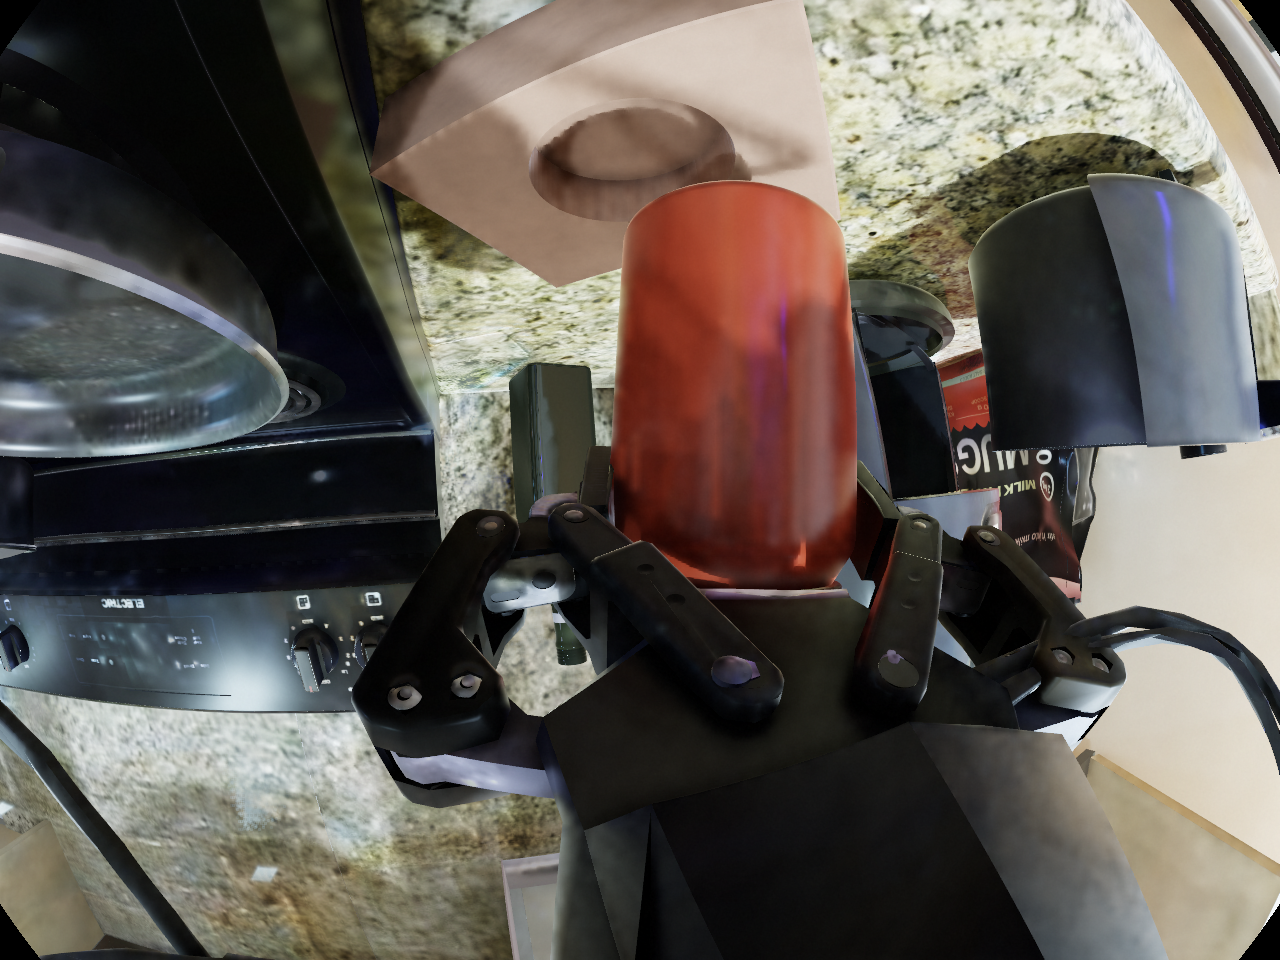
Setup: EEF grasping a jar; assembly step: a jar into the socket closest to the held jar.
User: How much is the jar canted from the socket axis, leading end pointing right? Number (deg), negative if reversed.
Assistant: 7.6

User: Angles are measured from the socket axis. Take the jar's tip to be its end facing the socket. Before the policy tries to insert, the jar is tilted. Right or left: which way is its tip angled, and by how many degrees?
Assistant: Right, 7.6 degrees

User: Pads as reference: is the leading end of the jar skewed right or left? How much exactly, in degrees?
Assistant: 0.2 deg right

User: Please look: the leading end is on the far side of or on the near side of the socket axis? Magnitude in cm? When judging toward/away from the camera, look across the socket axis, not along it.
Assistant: 0.2 cm to the near side

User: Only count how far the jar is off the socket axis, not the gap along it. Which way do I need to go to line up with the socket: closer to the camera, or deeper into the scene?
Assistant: Deeper into the scene.

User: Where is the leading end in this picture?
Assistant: (734,238)

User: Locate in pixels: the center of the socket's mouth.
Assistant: (632,168)

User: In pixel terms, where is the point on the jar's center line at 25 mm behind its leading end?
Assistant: (735,306)

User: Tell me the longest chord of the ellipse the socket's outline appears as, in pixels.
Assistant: 207

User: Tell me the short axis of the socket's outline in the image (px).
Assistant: 122

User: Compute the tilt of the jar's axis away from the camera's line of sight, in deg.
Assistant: 59.1

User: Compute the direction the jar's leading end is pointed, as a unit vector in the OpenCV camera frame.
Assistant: [0.04, -1.00, 0.08]

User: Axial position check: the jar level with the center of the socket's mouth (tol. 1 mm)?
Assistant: No

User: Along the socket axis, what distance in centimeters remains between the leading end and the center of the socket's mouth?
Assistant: 3.7 cm

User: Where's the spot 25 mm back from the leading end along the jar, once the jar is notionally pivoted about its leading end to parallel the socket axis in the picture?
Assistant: (745,306)

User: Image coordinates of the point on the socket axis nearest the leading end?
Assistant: (642,252)

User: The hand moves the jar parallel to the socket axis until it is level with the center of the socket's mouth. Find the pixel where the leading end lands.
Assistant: (717,154)

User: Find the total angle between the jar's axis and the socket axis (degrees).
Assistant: 7.7

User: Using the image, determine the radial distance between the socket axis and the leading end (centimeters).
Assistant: 3.1
